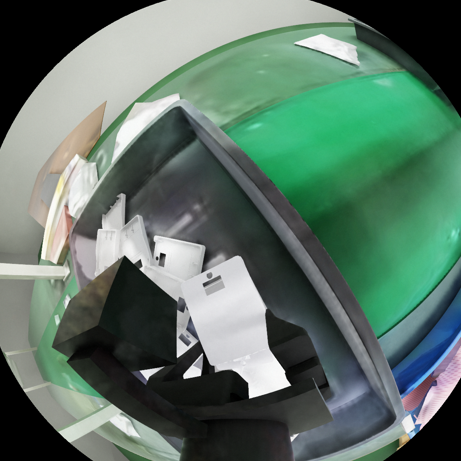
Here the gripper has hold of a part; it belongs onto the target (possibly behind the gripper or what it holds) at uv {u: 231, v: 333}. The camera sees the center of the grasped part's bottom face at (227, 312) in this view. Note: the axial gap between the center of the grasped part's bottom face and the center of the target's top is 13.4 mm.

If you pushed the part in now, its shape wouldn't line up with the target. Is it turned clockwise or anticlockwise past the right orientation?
It's turned anticlockwise past it.
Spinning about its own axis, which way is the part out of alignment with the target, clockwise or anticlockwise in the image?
It's out anticlockwise.
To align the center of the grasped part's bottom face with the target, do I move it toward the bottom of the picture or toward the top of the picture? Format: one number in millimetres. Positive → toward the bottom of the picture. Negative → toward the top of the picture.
27.4
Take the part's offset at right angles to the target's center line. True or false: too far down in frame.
False
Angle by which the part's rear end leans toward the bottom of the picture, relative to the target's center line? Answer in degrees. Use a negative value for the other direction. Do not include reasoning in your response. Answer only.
-12
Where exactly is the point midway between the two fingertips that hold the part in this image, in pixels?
(237, 328)
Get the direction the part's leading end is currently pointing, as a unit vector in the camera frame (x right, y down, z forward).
[0.26, 0.28, 0.92]
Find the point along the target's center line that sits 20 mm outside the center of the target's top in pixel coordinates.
(224, 341)
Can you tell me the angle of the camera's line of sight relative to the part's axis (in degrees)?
19
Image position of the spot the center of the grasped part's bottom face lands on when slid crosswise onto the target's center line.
(227, 338)
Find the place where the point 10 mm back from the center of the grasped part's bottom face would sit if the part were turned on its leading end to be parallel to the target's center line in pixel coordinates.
(224, 315)
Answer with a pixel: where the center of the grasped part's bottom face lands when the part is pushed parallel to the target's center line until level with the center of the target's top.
(232, 309)
